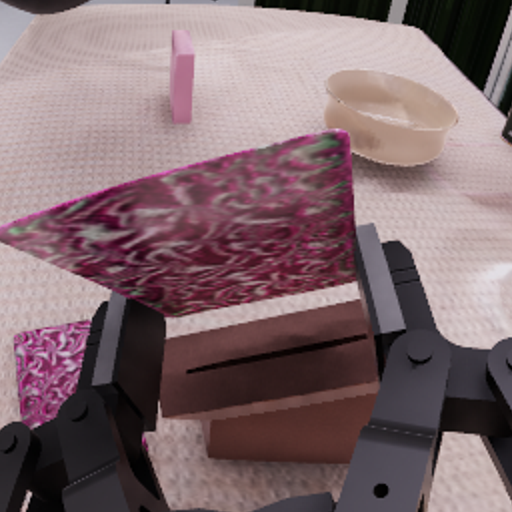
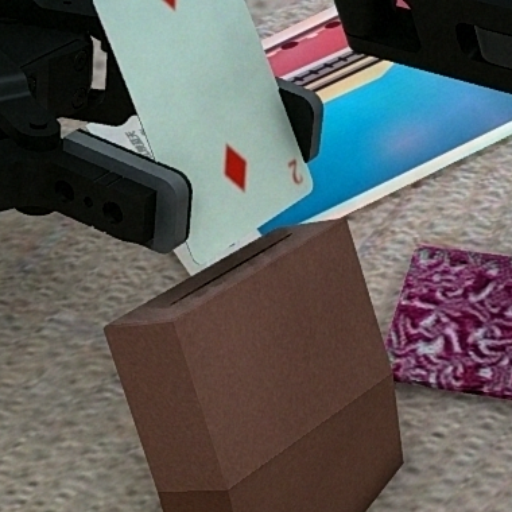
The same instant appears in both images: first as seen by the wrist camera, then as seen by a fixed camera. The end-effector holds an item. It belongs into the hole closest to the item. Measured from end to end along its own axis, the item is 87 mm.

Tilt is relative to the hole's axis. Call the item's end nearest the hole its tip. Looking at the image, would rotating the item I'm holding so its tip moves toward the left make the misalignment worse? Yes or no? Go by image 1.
Yes

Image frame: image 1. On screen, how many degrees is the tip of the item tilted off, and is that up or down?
2°, up

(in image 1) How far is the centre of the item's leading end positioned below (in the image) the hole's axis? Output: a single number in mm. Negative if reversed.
-14.6
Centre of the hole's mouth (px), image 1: x=273, y=354
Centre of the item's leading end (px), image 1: x=262, y=300
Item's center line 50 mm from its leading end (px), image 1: x=216, y=251
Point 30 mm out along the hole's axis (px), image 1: x=247, y=339
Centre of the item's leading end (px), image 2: x=258, y=227
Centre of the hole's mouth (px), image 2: x=232, y=268
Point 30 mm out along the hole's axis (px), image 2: x=200, y=166
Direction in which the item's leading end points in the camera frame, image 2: [0.36, 0.90, 0.23]
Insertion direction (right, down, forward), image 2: [0.29, 0.93, 0.23]
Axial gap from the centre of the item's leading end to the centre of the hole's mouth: 11.0 mm
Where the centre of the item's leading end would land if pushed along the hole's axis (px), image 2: x=269, y=265
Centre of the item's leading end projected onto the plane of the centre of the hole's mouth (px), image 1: x=270, y=308

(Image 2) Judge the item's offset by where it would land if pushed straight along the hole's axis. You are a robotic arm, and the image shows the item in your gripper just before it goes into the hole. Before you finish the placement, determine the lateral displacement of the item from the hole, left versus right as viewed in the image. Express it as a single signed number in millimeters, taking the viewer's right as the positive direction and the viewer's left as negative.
+10.0 mm

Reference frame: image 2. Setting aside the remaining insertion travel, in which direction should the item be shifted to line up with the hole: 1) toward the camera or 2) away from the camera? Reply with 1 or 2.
2

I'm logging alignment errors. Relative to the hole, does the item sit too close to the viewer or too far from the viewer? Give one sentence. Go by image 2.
It sits too close to the viewer.

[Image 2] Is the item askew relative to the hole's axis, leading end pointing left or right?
Right
